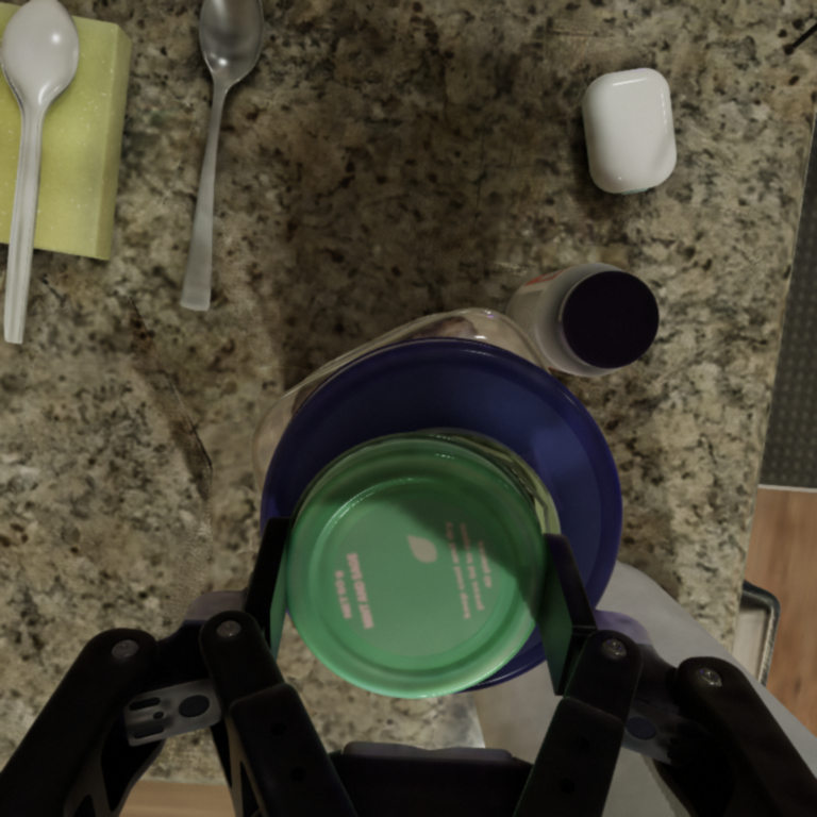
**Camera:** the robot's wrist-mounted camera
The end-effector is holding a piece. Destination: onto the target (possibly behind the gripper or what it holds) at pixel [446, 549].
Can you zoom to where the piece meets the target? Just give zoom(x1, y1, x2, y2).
zoom(200, 337, 680, 817)
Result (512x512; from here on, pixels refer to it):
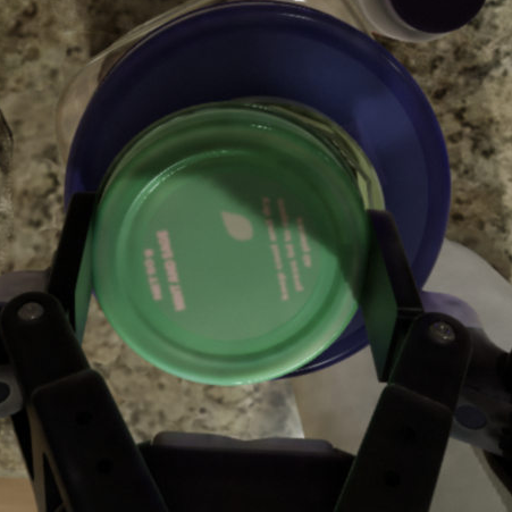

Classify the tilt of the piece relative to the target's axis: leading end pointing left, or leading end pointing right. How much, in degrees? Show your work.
Leading end at [229, 235]
10 mm back along its center line: [230, 251]
If it were straight, that would be at [231, 249]
The difference has a component of 0.8 px left
At about 4.01 px/mm, that's 0.8 / 4.01 = 0.2 mm
Its rear end leans asin(0.2 / 10) = 1° that way, so its leading end points right
Answer: Right, 1°

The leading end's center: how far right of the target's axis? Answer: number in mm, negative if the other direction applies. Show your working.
Leading end at [229, 235], target at [263, 226]
Gap along the axis ≈ 4.9 mm
Pushed straight on, it lands at [228, 229]
Its miss has a component of 34.6 px left
Scale that way ≈ 3.7 px/mm
Offset = 34.6 / 3.7 = 9.4 mm
Answer: -9.4

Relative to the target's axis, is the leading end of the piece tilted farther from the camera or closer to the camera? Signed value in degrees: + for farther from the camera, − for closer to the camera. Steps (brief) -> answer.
If it were straight, the piece would be seen about 20° from end-on
It's seen about 23° from end-on
Its rear end leans 23 - 20 = 3° farther from the camera, so its leading end points closer to the camera
Answer: -3

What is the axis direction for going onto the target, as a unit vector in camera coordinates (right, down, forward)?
[-0.04, -0.13, 0.99]

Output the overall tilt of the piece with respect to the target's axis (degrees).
3°
